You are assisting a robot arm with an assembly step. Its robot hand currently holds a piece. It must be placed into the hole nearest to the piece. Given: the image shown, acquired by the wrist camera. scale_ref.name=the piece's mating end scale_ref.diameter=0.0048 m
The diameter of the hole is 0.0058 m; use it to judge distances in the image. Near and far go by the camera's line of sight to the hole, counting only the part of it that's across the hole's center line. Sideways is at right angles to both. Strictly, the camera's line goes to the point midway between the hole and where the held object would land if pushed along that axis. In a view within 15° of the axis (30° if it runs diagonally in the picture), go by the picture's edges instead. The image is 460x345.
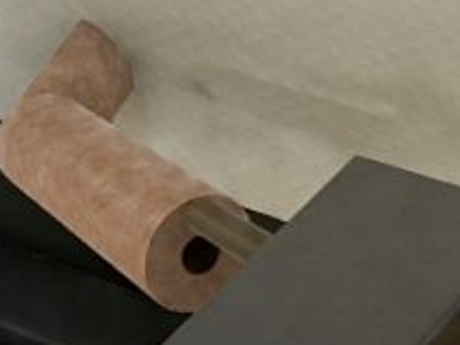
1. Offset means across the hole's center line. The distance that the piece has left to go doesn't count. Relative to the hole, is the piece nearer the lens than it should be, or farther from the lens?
Nearer
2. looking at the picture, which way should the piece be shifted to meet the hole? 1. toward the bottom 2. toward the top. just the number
1
